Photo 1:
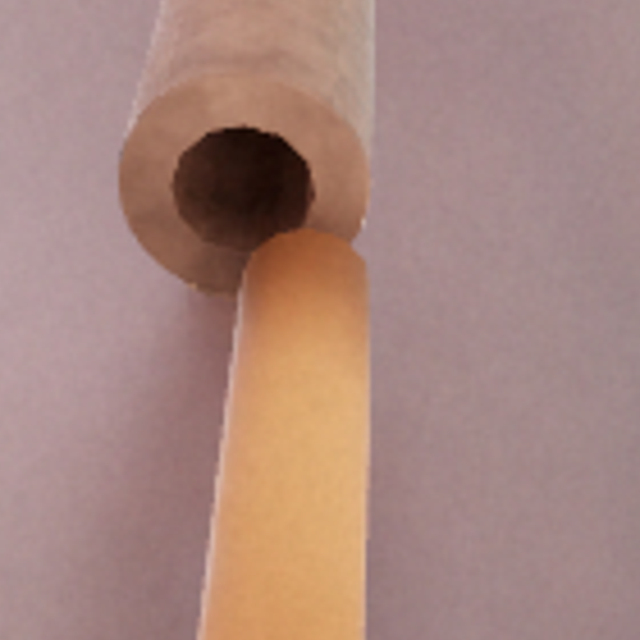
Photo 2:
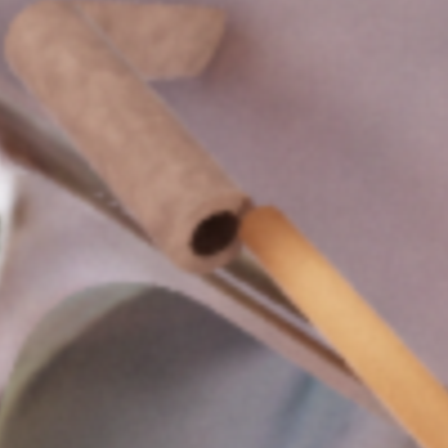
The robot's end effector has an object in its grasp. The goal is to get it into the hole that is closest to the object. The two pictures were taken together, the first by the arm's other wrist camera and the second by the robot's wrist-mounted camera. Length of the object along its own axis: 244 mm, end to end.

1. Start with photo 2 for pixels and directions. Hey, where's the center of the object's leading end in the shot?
(256, 221)

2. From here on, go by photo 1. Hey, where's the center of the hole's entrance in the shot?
(243, 189)

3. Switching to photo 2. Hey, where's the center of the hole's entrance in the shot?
(214, 234)

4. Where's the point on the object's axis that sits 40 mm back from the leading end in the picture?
(433, 417)

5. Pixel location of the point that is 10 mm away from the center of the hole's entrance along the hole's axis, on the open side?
(254, 280)

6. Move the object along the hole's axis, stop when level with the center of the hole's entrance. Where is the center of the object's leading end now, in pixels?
(249, 213)

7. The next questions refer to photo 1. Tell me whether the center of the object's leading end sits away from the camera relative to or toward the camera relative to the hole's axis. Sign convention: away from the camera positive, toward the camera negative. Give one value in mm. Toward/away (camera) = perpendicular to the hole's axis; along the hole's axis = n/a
+4.0

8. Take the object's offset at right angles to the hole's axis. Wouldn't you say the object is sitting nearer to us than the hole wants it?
No

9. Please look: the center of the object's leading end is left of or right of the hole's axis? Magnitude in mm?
Right, 4.0 mm

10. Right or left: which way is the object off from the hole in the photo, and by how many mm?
Right, 4.0 mm

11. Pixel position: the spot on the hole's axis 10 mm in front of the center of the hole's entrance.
(230, 277)

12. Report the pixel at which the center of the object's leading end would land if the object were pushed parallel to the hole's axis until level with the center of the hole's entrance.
(308, 259)

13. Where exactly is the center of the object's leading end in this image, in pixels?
(307, 274)

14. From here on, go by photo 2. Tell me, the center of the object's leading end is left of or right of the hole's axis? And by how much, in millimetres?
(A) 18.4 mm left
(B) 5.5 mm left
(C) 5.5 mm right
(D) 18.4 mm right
C

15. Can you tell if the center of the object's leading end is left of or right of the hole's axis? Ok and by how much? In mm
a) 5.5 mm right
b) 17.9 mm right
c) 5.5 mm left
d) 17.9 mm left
a
